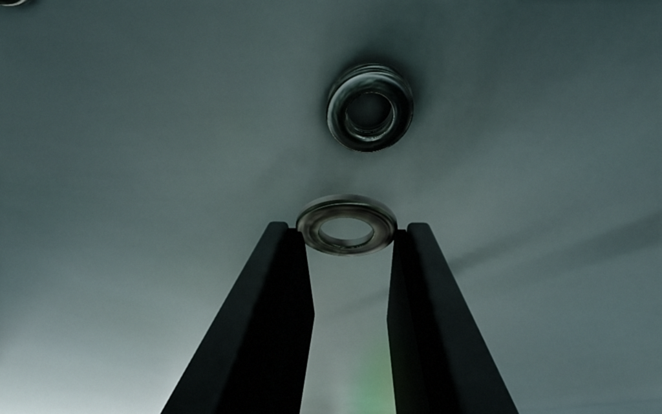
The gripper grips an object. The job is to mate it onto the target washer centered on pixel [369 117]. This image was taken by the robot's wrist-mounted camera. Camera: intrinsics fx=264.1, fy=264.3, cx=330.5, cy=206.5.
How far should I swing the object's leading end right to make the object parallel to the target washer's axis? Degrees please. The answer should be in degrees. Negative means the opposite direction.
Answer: -2
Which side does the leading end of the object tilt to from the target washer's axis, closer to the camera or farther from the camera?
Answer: Closer
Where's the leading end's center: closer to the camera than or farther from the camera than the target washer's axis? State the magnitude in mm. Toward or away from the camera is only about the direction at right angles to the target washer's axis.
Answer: 11.2 mm farther
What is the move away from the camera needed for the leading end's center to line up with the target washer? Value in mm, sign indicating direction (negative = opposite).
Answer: -11.2
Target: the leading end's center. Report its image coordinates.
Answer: (346, 225)
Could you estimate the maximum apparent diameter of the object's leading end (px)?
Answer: 100
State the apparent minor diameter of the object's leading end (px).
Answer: 56
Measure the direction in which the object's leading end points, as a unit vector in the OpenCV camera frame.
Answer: [0.06, -0.79, 0.61]
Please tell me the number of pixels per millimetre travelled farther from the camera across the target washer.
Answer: 4.2
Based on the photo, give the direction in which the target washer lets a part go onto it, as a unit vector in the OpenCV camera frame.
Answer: [0.05, -0.71, 0.71]
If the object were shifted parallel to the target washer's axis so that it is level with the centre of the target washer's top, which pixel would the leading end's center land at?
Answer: (346, 159)
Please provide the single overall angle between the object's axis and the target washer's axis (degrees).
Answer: 7
